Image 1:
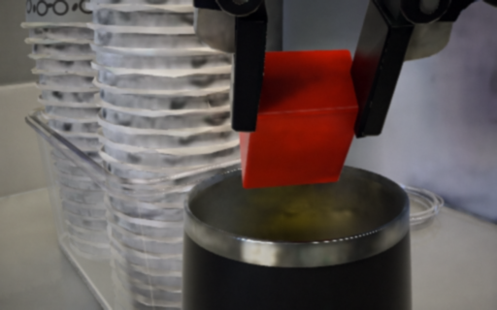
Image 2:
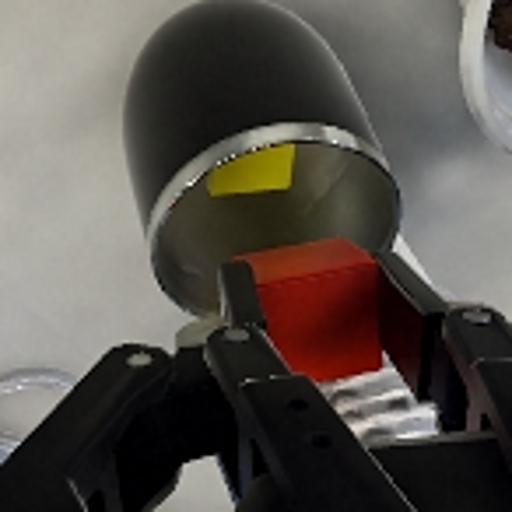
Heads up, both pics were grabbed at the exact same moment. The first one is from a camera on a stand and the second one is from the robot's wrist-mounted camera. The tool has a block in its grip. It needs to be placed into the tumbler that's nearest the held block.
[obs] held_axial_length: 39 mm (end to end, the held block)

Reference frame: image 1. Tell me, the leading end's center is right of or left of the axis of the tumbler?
left

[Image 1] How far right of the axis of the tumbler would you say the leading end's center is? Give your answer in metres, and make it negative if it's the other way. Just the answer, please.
-0.0027

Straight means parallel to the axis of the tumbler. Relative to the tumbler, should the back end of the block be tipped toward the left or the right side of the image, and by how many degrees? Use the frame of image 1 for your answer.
Toward the left side, 8 degrees

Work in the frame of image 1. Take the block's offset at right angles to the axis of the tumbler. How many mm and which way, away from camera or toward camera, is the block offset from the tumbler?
8.6 mm away from the camera.

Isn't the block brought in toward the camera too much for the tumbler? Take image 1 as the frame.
No

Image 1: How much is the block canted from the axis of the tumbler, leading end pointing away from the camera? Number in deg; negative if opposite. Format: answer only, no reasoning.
+27

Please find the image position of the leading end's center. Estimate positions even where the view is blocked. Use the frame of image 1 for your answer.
(286, 157)

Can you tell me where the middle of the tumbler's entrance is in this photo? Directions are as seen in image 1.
(294, 195)

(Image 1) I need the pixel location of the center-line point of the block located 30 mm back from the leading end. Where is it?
(299, 92)

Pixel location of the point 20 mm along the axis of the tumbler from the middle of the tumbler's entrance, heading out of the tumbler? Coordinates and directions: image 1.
(294, 141)

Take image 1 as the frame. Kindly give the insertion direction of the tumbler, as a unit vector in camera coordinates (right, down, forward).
[0.03, 0.96, 0.29]

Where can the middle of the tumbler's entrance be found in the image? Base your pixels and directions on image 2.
(277, 244)

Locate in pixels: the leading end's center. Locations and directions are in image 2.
(289, 290)

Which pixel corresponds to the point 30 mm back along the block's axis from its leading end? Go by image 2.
(310, 328)

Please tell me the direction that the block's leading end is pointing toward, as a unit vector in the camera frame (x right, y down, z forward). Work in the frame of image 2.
[-0.04, -0.25, 0.97]

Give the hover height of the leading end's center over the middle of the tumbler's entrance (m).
0.0116 m

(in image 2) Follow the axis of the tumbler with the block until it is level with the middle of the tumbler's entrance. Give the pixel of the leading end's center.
(279, 264)

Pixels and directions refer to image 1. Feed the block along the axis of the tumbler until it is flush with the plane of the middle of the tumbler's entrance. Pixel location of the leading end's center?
(286, 186)

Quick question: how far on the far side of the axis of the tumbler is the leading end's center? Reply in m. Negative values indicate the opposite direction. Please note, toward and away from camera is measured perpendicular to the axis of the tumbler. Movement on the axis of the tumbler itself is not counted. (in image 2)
+0.0089
